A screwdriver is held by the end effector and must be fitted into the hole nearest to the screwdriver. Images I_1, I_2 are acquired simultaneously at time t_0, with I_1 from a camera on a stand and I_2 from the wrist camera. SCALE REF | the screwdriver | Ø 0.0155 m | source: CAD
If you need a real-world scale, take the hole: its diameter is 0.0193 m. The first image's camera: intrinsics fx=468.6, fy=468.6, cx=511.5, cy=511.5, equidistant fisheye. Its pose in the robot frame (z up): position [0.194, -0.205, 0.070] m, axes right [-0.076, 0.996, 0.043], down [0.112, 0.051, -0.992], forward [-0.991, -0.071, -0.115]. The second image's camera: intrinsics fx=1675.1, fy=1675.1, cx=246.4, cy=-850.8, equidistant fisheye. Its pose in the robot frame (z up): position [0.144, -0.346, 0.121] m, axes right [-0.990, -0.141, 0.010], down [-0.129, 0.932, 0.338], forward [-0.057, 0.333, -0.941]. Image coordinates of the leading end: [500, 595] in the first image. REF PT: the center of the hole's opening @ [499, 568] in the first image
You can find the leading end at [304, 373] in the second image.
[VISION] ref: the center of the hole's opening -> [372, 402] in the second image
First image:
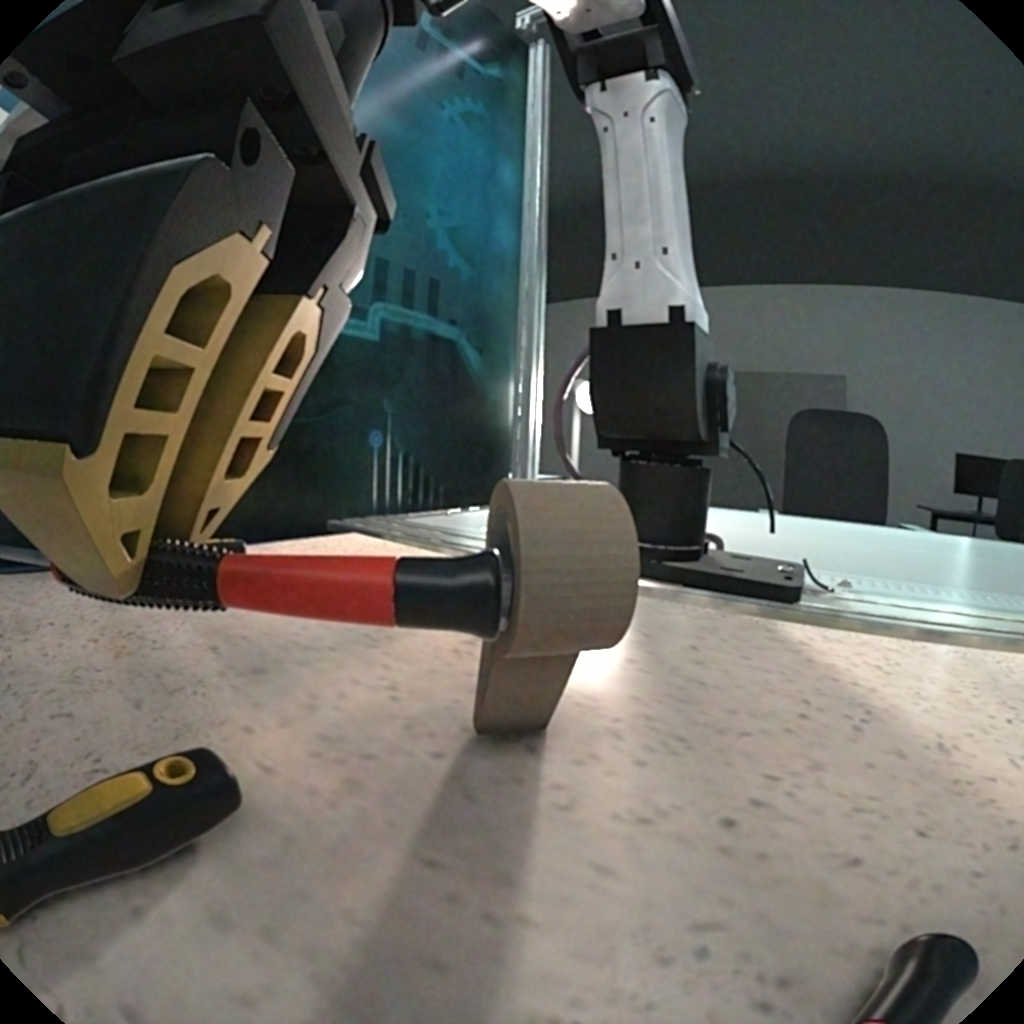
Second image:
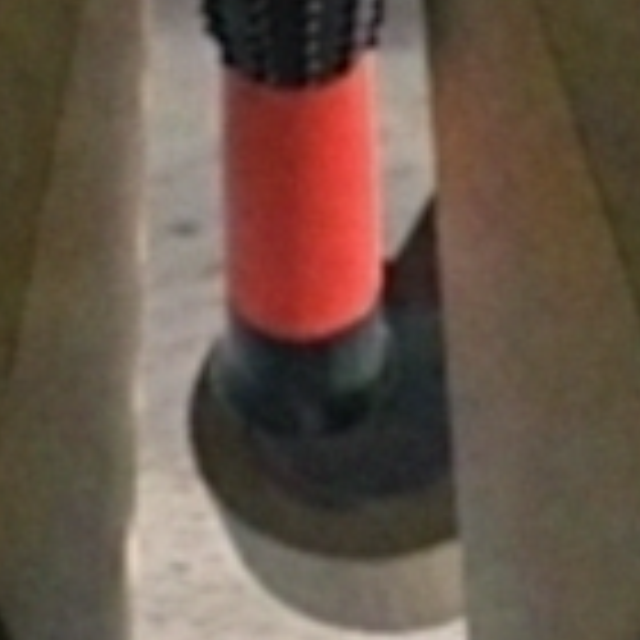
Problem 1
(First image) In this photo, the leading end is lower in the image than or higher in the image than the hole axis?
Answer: lower
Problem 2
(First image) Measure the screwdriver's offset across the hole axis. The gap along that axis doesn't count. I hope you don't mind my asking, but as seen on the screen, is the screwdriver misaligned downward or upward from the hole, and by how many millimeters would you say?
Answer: Downward, 4.7 mm
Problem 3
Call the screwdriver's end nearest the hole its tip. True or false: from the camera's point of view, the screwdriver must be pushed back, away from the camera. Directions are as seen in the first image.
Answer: True
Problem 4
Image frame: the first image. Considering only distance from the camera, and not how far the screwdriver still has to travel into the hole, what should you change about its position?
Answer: Move it farther from the camera
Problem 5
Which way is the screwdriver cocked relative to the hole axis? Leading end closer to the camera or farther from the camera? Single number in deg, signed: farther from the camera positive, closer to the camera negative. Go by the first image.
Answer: -7
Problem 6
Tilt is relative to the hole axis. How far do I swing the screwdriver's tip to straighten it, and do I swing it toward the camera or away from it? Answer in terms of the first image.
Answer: 7°, away from the camera
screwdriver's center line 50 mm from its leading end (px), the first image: [223, 580]
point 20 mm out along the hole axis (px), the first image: [385, 568]
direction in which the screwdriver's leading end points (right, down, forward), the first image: [0.99, 0.04, 0.11]
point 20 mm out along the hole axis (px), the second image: [343, 292]
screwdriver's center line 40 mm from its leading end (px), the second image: [296, 111]
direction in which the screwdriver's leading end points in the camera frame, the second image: [0.04, 0.94, 0.34]
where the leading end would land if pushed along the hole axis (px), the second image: [306, 377]
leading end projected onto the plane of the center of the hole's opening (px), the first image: [505, 595]
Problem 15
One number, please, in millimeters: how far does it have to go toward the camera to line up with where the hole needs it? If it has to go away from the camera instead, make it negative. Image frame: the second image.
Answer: +4.3 mm
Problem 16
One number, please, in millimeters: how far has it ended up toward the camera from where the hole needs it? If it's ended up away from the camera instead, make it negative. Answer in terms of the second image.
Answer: -4.3 mm
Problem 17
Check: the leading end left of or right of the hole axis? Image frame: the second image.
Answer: left
